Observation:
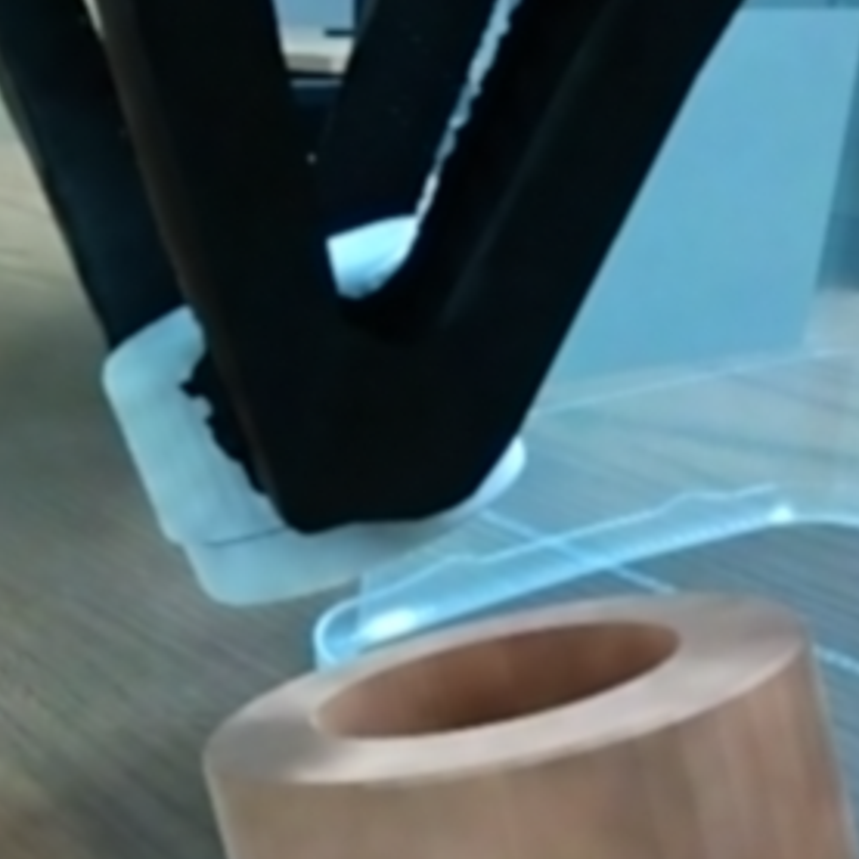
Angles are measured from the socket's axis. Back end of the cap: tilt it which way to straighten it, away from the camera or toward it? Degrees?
Away from the camera, 10.0°

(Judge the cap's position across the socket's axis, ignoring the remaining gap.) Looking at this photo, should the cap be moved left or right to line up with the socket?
It should be moved right.

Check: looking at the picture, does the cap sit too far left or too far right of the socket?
Too far left

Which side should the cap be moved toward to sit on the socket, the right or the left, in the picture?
right

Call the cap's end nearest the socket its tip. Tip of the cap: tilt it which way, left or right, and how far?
8.7° to the left
